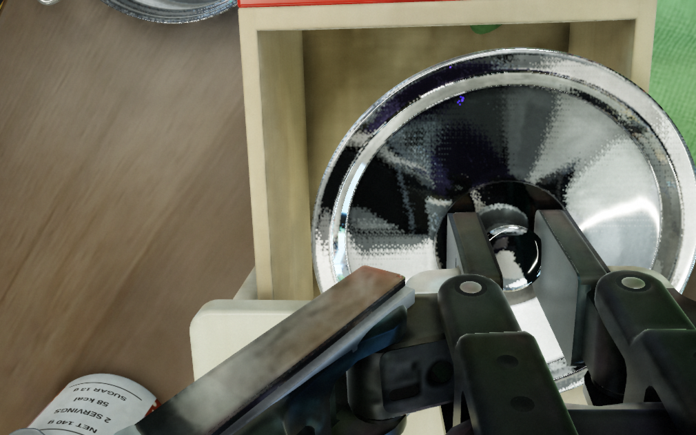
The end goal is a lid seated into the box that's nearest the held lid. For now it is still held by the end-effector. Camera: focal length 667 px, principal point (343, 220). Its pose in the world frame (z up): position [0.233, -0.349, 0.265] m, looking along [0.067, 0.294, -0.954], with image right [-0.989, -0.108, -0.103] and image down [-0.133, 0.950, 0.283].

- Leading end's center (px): (500, 240)
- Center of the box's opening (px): (438, 222)
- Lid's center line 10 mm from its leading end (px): (508, 256)
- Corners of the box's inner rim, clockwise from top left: (255, 29), (637, 18), (602, 396), (278, 387)
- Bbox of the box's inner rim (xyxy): [255, 18, 637, 396]
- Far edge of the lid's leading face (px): (531, 373)
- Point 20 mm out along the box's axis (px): (441, 243)
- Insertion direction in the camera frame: [0.10, -0.28, 0.95]
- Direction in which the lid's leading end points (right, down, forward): [0.04, -0.37, 0.93]
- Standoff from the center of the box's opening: 22.8 mm
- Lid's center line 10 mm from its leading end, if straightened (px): (505, 253)
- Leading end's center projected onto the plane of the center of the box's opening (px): (491, 216)
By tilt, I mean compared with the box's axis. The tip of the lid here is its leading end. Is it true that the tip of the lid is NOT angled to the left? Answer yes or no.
no
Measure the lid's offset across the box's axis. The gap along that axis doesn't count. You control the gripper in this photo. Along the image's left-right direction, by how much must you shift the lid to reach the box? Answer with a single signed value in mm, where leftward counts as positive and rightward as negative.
+15.3 mm
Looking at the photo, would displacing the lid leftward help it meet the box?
Yes
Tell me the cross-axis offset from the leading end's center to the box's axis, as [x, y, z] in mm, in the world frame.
[14.9, 4.0, 0.0]
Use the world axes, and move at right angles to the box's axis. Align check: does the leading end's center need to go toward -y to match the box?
No
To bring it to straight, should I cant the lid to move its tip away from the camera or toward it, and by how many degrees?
Tip away from the camera, 6°
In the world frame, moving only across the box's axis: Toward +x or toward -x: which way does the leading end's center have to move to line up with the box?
+x
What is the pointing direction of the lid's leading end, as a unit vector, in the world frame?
[0.07, -0.09, -0.99]
